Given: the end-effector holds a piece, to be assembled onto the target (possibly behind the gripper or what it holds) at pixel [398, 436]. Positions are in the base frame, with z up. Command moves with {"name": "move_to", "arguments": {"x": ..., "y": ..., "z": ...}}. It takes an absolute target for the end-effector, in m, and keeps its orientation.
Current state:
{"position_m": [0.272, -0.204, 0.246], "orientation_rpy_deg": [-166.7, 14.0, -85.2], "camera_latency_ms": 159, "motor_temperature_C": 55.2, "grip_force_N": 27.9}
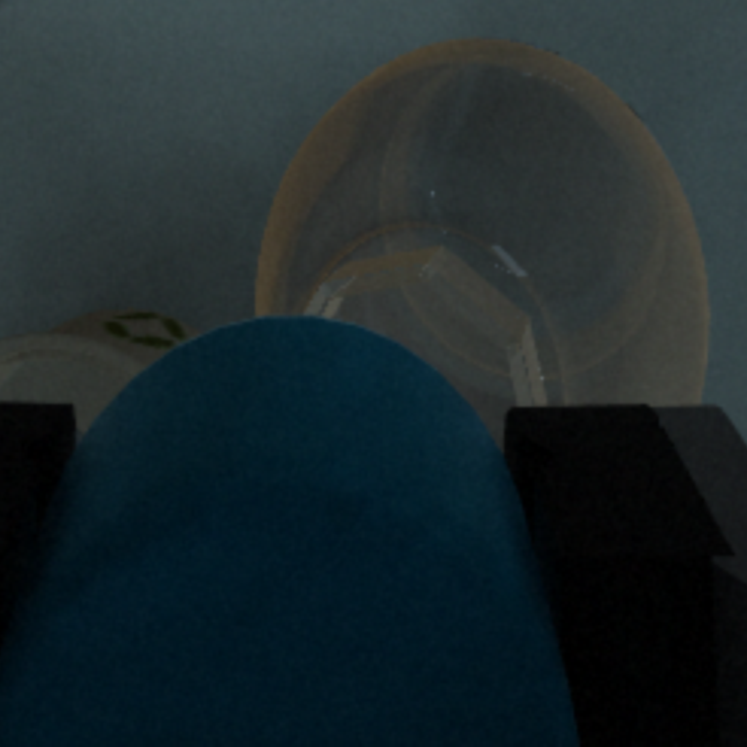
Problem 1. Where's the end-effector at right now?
[0.272, -0.204, 0.246]
